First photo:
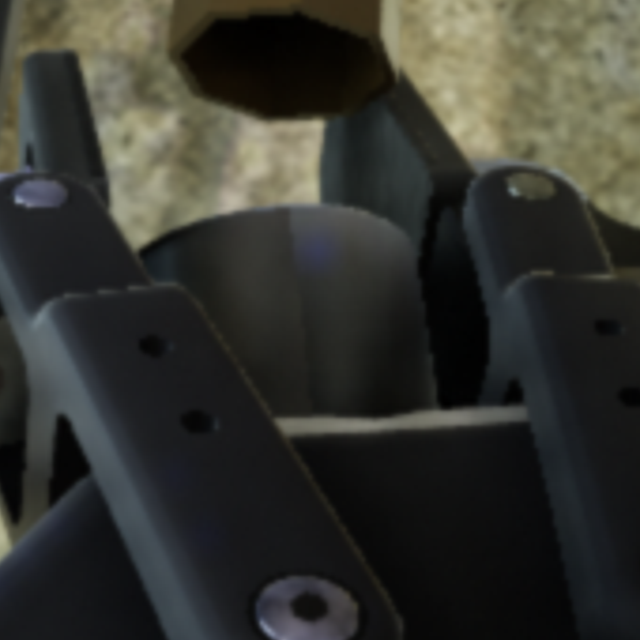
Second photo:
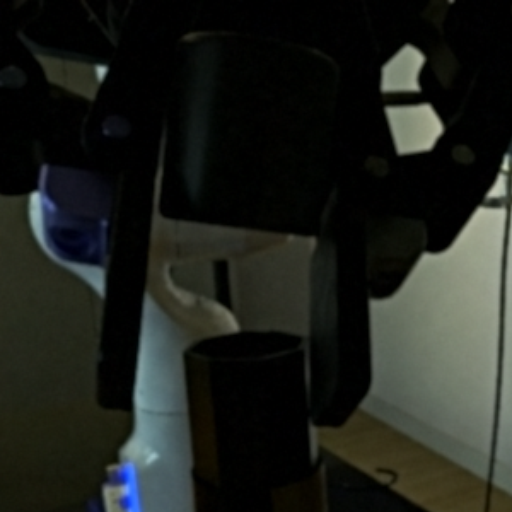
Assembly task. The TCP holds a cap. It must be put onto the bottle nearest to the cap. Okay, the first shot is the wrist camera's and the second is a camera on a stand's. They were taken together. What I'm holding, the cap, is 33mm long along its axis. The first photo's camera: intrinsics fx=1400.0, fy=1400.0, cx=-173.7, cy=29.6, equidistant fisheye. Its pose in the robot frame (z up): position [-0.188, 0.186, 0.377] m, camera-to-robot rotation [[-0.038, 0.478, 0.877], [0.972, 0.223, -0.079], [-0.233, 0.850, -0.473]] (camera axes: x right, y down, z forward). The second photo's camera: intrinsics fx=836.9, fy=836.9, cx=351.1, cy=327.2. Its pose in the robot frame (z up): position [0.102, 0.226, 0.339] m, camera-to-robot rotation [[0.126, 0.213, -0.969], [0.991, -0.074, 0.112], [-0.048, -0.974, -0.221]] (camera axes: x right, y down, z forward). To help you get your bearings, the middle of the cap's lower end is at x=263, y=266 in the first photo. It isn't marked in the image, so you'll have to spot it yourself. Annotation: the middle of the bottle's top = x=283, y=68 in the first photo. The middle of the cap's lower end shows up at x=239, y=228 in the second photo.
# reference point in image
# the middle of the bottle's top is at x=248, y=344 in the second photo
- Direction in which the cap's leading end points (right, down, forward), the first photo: [0.04, -0.83, 0.56]
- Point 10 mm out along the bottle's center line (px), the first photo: x=276, y=150
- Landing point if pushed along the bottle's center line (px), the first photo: x=283, y=68
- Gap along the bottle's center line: 23.1 mm
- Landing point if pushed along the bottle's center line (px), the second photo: x=248, y=344
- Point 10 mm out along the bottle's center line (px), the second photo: x=244, y=294
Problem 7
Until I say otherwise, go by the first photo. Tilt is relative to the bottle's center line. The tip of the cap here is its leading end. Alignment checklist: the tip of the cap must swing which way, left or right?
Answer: right
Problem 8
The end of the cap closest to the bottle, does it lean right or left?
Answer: It leans left.
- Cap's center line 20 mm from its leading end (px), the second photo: x=251, y=122
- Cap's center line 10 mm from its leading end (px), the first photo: x=273, y=359
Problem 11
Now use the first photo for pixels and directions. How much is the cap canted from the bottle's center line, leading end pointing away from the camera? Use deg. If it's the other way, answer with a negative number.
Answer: 2
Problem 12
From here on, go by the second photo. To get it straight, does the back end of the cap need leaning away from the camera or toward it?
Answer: Toward the camera
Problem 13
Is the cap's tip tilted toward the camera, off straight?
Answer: Yes.
